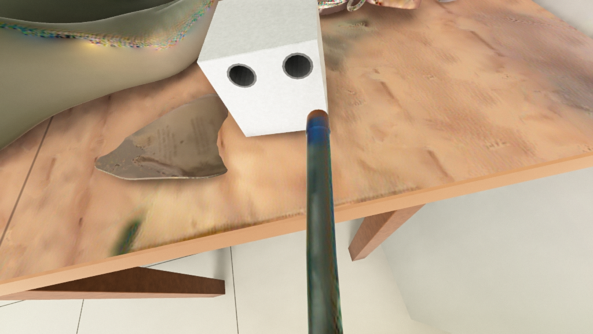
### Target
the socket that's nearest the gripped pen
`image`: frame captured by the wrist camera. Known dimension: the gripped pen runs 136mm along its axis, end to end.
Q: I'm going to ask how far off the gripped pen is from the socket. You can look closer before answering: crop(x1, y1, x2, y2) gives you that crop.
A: crop(200, 30, 390, 220)
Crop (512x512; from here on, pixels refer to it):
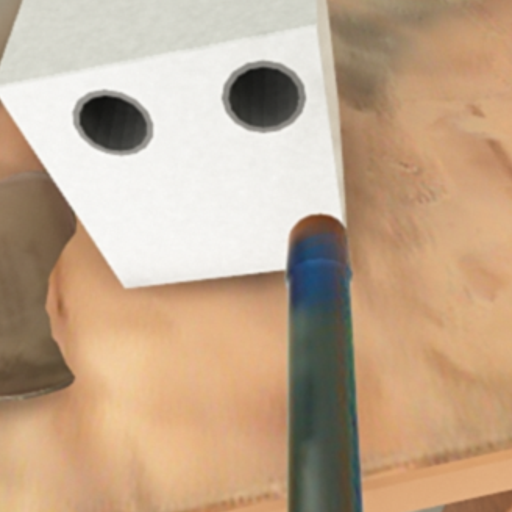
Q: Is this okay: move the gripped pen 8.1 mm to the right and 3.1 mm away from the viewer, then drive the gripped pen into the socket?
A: No. That move goes the wrong way. Shift the gripped pen 8.1 mm to the left and 3.1 mm away from the viewer. Then guide it straight in.
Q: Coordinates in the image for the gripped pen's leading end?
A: (318, 228)
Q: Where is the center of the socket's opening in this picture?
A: (263, 98)
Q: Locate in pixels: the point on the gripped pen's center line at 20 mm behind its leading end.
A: (321, 353)
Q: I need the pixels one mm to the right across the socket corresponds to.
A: 6.0
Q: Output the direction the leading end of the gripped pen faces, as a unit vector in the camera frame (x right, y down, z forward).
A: [0.02, -0.87, 0.49]
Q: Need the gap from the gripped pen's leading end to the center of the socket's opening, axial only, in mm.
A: 31.4
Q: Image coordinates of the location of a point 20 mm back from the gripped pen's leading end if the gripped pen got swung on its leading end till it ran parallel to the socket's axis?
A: (322, 353)
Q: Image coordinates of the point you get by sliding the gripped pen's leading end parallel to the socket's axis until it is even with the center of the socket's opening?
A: (312, 80)
